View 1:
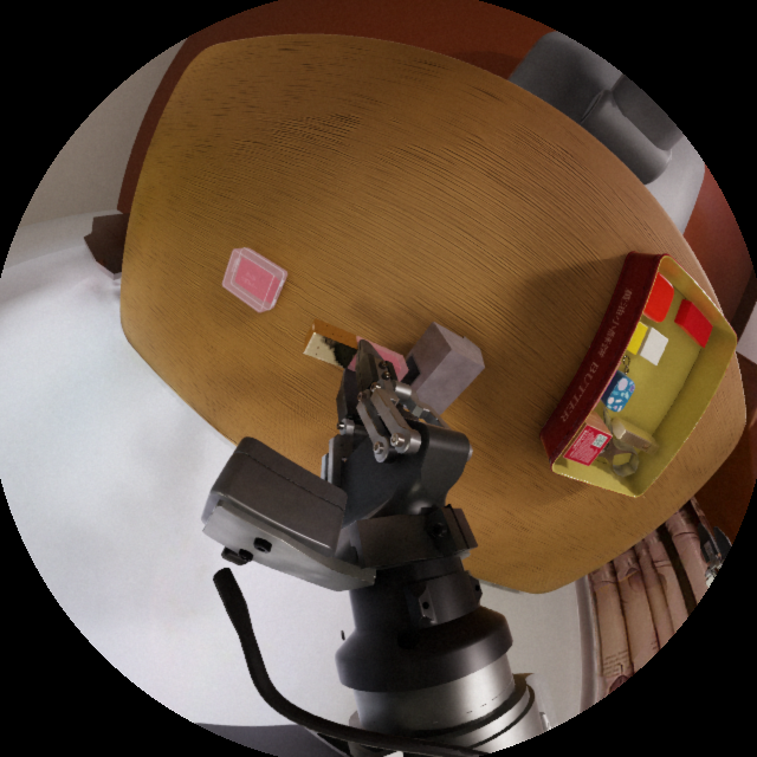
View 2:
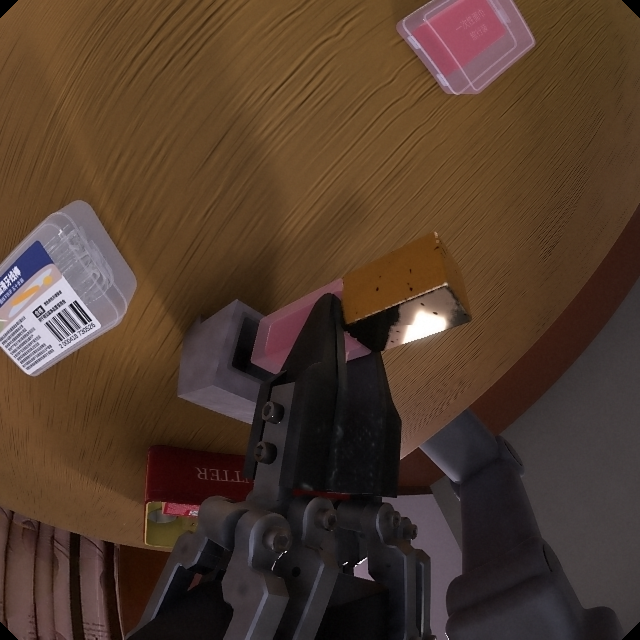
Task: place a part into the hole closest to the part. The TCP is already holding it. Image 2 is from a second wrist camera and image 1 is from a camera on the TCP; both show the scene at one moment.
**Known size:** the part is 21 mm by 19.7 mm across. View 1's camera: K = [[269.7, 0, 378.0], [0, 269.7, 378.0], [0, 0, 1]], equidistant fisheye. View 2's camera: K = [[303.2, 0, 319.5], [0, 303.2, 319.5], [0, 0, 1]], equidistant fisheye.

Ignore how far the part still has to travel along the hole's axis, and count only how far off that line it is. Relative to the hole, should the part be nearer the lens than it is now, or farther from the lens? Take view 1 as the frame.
Farther
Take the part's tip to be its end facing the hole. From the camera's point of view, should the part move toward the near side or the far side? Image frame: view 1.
Toward the far side.
